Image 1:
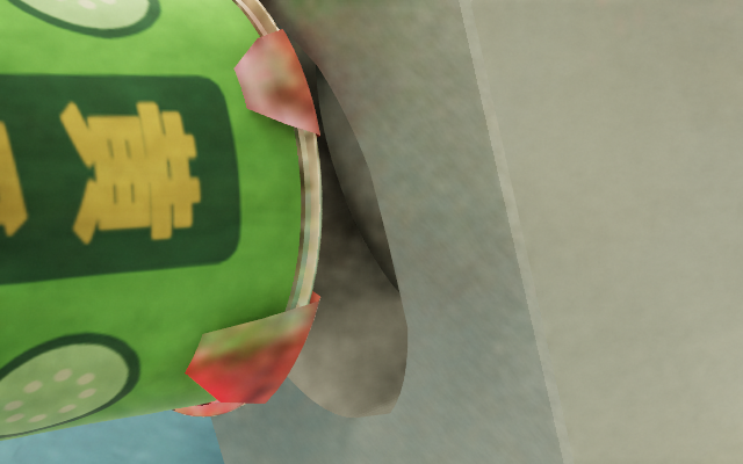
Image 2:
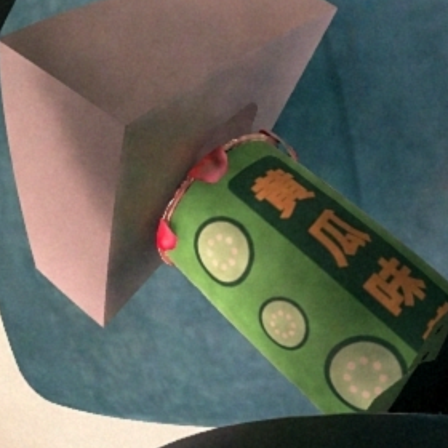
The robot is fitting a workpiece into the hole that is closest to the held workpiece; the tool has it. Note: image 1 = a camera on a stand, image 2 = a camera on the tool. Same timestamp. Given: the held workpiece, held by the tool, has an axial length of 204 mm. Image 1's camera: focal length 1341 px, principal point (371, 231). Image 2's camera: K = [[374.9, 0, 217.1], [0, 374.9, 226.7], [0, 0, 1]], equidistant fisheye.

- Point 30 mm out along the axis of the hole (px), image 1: (99, 278)

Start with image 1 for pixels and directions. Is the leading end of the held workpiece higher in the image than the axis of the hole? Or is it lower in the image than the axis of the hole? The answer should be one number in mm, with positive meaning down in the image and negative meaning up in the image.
-8

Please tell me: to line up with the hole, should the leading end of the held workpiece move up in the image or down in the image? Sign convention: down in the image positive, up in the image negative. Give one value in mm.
8

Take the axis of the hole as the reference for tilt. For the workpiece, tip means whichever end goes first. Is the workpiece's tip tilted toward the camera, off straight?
No.

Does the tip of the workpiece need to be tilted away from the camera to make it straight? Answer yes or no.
no
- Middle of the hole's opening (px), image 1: (278, 211)
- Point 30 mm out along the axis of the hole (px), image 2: (266, 212)
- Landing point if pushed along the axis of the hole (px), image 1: (261, 165)
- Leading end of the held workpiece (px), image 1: (186, 191)

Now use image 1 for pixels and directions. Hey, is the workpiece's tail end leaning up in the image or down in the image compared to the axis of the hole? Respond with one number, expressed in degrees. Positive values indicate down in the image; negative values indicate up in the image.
-13

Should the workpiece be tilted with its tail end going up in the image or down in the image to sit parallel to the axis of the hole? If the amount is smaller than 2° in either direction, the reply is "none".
Down
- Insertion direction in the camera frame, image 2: [-0.80, -0.59, 0.10]
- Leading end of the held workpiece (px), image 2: (223, 201)
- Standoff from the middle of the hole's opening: 13 mm
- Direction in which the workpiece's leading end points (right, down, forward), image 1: [0.75, -0.07, 0.66]
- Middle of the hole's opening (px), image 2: (209, 172)
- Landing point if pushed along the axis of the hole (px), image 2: (199, 183)

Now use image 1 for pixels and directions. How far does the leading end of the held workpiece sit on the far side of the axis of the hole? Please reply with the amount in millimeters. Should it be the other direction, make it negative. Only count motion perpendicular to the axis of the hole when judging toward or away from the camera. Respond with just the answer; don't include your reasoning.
0
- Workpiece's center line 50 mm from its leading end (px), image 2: (314, 280)

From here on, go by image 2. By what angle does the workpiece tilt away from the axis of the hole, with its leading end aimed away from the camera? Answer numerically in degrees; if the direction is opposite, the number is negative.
20

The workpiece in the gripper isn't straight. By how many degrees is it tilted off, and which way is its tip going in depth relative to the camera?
20°, tip away from the camera

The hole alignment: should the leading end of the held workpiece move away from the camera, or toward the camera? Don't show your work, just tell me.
Away

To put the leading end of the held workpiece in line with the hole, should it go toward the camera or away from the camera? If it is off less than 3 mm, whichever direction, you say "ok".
Away

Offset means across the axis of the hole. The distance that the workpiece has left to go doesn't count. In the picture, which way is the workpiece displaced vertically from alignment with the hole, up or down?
Down

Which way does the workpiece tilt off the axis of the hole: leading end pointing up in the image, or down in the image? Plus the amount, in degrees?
Up, 4°

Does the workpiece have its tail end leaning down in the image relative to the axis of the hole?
Yes
